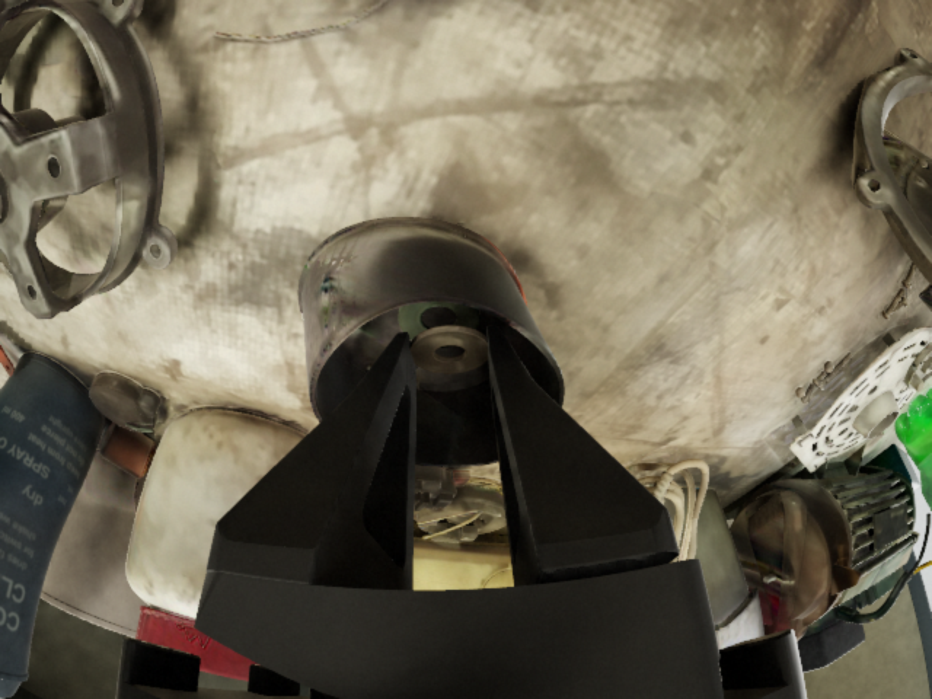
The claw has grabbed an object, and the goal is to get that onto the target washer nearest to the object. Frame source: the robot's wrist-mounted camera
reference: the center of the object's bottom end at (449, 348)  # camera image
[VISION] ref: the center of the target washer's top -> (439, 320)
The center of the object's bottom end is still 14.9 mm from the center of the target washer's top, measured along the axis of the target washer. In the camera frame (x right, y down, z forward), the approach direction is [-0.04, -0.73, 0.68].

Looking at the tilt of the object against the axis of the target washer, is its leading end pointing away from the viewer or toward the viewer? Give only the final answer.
toward
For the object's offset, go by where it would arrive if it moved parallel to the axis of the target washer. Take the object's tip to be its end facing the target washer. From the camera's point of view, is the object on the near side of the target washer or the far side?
The near side.
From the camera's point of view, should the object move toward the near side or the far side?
Toward the far side.
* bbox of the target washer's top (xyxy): [397, 287, 480, 348]
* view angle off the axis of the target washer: 43 deg
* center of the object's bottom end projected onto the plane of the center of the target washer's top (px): (449, 314)
